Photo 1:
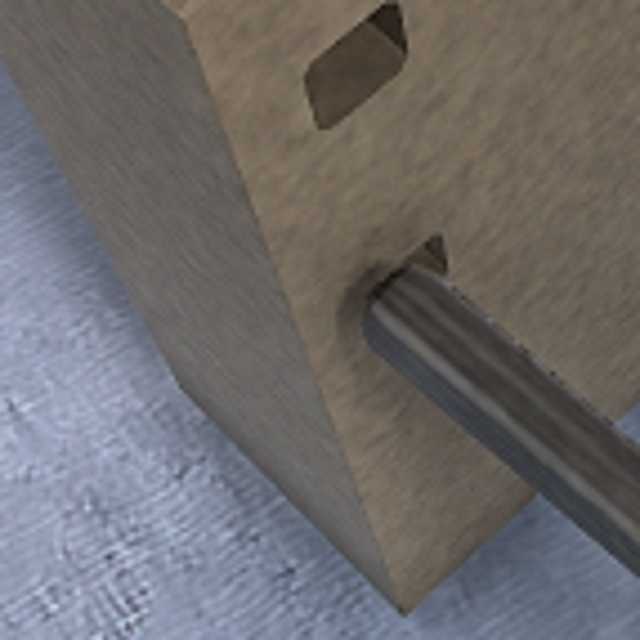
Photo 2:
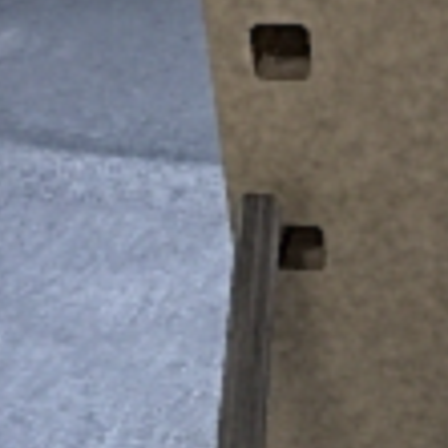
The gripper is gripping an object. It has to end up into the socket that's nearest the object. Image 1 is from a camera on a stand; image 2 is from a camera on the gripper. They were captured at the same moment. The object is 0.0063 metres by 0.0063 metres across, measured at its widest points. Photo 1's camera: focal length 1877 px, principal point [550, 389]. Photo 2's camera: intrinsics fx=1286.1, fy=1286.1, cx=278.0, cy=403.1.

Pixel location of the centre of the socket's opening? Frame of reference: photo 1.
[408, 284]

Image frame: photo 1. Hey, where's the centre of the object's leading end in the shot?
[379, 289]

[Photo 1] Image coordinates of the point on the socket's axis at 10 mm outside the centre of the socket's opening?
[492, 363]

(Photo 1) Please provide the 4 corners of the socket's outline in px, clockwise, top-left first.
[363, 293], [441, 227], [450, 274], [376, 338]

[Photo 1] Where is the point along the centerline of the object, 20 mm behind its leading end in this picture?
[580, 462]

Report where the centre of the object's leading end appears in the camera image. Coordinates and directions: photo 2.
[260, 202]

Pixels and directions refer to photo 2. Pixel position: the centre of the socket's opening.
[298, 247]

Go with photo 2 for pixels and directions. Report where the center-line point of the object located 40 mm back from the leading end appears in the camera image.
[241, 431]

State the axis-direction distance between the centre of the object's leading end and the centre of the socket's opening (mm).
3.1 mm

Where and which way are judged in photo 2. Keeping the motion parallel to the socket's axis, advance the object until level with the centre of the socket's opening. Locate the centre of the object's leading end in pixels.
[264, 191]

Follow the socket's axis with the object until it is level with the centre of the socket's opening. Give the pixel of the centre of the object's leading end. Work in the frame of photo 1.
[351, 263]

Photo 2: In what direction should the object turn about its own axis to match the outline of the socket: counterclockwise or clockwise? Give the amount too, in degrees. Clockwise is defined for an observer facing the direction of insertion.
counterclockwise, 10°

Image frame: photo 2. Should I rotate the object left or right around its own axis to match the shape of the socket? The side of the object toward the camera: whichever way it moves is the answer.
left

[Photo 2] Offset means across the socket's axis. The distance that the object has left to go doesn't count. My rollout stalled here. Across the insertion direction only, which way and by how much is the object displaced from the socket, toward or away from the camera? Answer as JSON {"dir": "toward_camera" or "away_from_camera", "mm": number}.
{"dir": "toward_camera", "mm": 7.4}

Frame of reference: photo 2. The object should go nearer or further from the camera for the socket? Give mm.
Further, 7.4 mm.

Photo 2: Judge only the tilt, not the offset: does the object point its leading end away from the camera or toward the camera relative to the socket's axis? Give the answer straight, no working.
toward

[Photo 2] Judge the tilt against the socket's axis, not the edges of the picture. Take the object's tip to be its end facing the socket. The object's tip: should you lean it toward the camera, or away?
away

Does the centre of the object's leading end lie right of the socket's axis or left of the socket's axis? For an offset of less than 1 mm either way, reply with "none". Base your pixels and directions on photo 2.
left

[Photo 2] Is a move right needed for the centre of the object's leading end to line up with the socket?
yes
